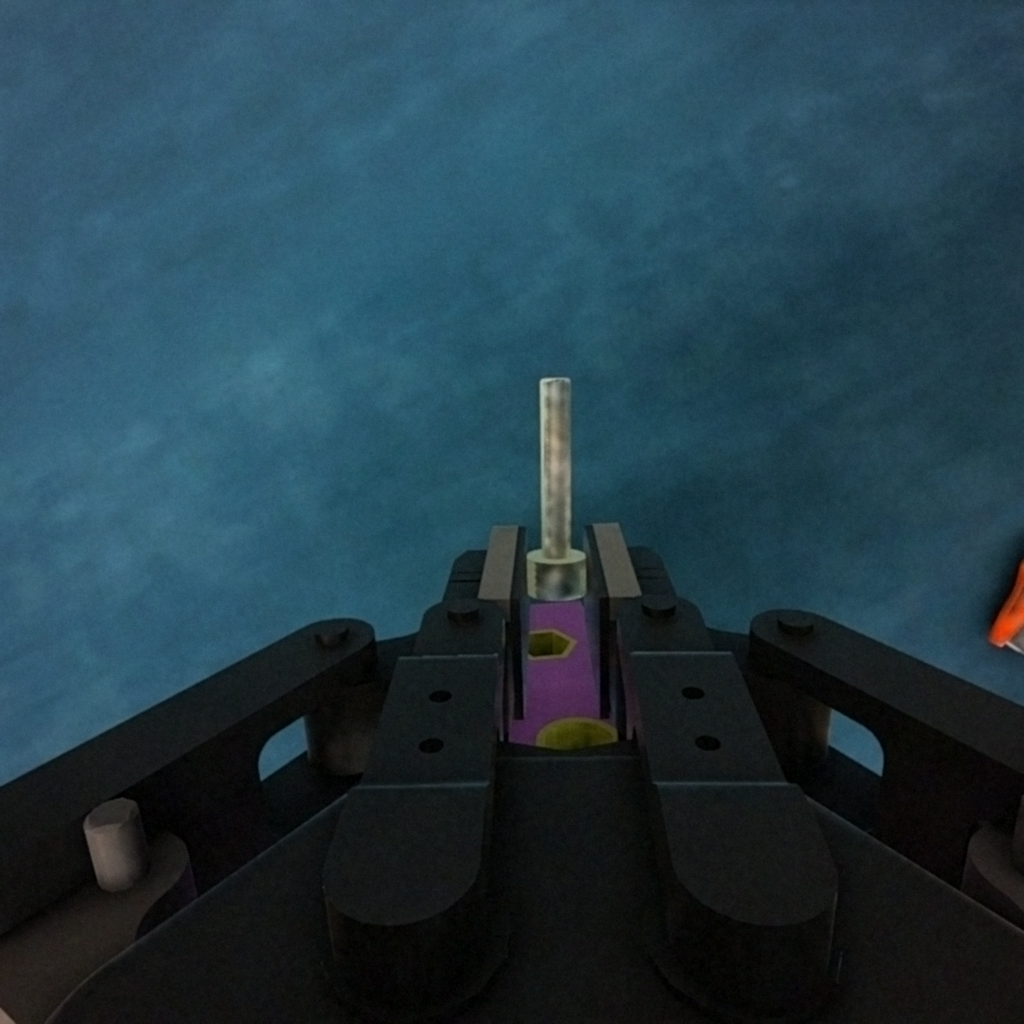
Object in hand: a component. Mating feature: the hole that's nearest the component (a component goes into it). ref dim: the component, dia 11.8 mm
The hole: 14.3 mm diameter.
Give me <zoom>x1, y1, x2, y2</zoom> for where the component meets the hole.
<zoom>300, 390, 790, 880</zoom>
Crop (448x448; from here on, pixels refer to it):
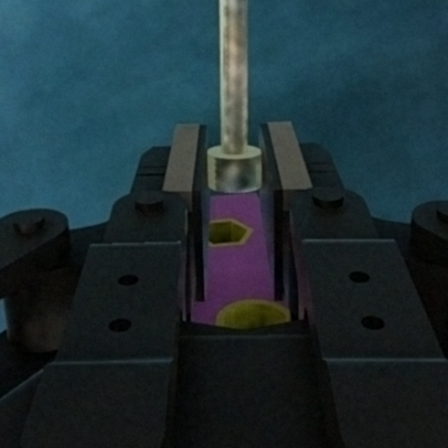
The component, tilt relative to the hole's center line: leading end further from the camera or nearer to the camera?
nearer
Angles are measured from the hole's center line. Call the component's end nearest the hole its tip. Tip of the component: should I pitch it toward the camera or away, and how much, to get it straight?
Away, 6.5°
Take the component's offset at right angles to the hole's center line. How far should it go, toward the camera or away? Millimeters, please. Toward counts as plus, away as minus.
+5.1 mm
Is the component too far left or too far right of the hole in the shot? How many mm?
Left, 4.6 mm
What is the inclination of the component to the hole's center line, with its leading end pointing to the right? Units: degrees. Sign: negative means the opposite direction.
0.2
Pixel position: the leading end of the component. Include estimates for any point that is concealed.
(234, 185)
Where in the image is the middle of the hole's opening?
(255, 321)
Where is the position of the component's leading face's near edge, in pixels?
(234, 193)
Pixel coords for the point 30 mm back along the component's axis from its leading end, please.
(233, 46)
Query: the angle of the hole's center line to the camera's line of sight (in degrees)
55.7°
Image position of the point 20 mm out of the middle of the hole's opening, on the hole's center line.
(256, 241)
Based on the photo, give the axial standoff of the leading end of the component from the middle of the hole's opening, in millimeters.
30.8 mm
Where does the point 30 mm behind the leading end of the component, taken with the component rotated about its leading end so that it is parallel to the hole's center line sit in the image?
(233, 49)
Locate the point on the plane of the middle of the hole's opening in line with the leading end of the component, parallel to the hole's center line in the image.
(235, 308)
